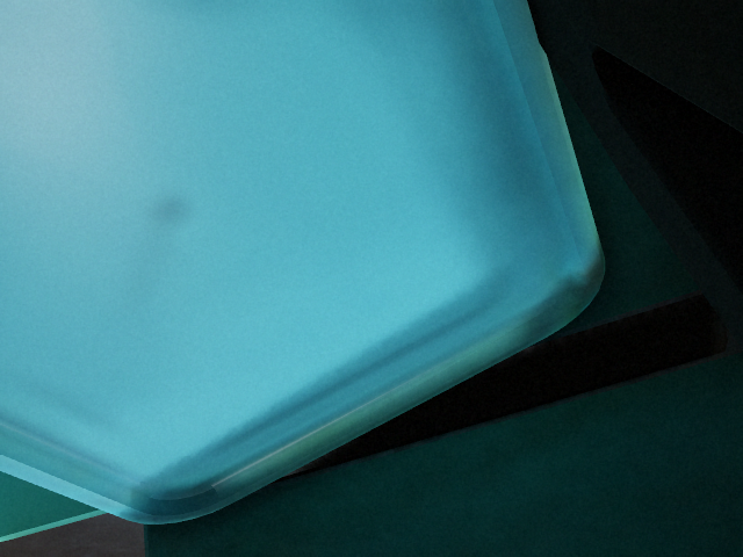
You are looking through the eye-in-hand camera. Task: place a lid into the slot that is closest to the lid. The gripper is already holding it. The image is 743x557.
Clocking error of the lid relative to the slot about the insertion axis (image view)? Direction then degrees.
CCW 12 deg
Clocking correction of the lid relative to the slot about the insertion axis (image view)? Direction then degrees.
CW 12 deg
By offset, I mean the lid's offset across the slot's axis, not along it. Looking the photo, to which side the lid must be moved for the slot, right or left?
Right
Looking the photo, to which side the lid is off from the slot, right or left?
Left
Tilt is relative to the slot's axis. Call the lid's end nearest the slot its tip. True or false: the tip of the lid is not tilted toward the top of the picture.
True
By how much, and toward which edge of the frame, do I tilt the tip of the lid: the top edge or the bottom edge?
3° toward the top edge
